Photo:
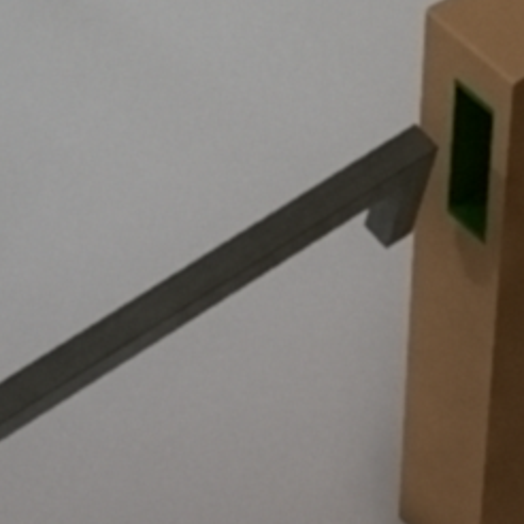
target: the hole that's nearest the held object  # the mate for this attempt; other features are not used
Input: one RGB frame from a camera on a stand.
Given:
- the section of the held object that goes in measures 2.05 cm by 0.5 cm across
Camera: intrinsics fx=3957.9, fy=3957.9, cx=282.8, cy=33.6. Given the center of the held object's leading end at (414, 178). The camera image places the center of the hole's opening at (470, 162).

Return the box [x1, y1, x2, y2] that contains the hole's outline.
[448, 84, 492, 238]
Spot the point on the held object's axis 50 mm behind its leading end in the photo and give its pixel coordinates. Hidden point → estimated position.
(129, 358)
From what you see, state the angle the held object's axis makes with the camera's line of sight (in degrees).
60°
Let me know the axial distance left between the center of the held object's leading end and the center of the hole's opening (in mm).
8.2 mm
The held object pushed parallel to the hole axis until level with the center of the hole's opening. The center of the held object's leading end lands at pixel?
(461, 152)
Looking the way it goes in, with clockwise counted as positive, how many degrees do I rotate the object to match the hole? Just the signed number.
-13
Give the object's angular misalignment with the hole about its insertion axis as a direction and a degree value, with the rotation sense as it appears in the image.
clockwise 13 deg
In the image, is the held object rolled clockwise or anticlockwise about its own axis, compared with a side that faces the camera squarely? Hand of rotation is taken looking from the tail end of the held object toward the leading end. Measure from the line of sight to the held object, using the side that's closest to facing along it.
anticlockwise
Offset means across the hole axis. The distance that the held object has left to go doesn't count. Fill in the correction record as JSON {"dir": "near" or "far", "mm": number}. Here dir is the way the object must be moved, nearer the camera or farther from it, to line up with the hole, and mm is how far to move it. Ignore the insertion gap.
{"dir": "near", "mm": 1.0}
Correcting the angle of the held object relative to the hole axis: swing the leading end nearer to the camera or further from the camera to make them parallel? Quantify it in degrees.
nearer, 1°
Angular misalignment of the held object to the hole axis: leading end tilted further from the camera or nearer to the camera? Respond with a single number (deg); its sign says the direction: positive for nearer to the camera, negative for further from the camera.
-1
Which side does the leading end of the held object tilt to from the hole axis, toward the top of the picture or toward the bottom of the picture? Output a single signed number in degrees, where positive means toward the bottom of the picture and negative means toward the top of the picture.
-3
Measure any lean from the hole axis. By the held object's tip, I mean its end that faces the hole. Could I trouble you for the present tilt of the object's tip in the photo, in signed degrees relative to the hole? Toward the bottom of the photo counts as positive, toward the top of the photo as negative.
-3°
